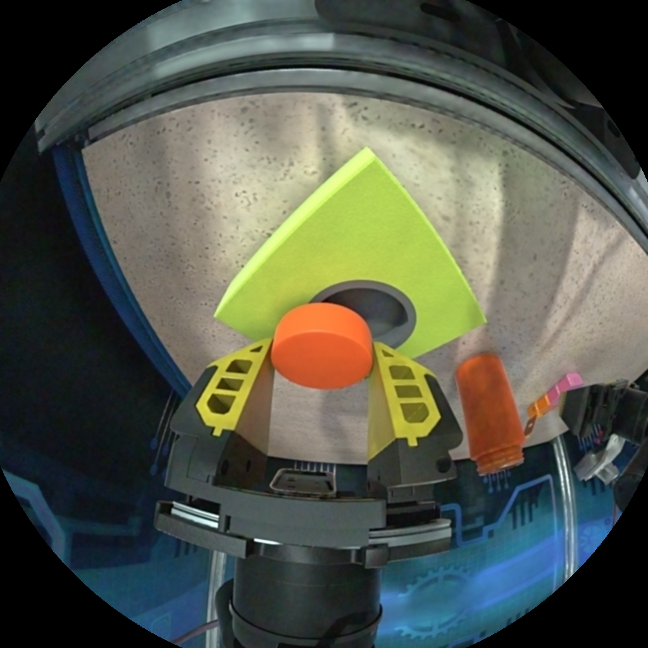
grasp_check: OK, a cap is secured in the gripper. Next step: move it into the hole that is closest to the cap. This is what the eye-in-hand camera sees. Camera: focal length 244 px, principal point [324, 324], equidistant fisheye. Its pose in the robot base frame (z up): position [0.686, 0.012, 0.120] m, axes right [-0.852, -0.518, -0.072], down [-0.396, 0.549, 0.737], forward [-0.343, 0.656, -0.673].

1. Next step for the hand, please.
Move the cap 19.3 mm to the right and 5.1 mm toward the viewer. Then slide it straight in.
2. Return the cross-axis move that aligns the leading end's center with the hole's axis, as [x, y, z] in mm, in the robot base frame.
[-13.3, -14.8, 0.0]
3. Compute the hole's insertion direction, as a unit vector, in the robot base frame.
[0.00, 0.00, -1.00]
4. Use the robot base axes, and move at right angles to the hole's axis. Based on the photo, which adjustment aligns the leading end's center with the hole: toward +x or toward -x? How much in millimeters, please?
13.3 mm -x
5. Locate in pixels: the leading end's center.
[323, 337]
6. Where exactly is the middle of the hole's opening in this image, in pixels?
[359, 325]
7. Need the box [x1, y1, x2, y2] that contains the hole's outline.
[311, 287, 408, 354]
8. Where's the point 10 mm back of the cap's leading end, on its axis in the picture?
[322, 352]
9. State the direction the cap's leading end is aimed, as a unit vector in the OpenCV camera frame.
[0.06, -0.72, 0.69]
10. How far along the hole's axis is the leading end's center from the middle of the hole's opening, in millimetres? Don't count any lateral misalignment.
4.8 mm
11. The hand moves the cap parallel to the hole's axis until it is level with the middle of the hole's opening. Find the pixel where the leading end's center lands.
[324, 330]
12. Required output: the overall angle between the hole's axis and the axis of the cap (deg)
1.6
